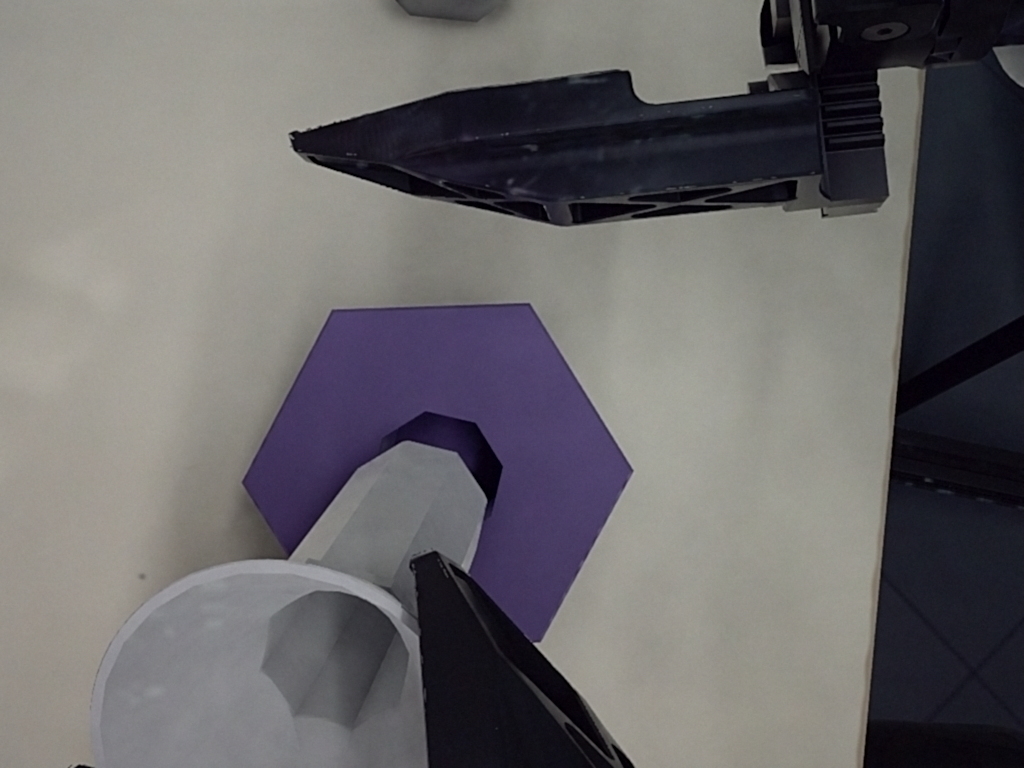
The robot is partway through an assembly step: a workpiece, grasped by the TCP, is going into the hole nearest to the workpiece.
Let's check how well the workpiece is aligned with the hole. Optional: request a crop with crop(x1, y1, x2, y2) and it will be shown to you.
crop(180, 258, 690, 768)
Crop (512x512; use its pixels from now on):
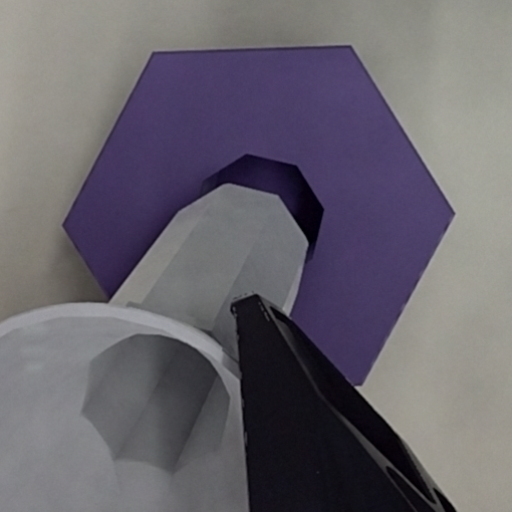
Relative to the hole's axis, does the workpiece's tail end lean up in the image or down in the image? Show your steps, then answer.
Leading end at (242,244)
50 mm back along its center line: (170,376)
If it were straight, that would be at (202,302)
The difference has a component of 76.3 px down in the image
At about 7.68 px/mm, that's 76.3 / 7.68 = 9.9 mm
Its tail end leans asin(9.9 / 50) = 11° that way, so its leading end points up in the image
Final answer: down
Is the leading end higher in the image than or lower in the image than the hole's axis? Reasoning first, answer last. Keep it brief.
Leading end at (242,244), hole at (257,220)
Gap along the axis ≈ 17.7 mm
Pushed straight in, it lands at (252,230)
Its miss has a component of 10.6 px down in the image
Scale that way ≈ 5.32 px/mm
Offset = 10.6 / 5.32 = 2.0 mm
Final answer: lower
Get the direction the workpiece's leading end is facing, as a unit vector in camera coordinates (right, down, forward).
[0.11, -0.24, 0.96]
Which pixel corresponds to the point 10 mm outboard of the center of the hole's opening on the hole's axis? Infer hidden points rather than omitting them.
(252,227)
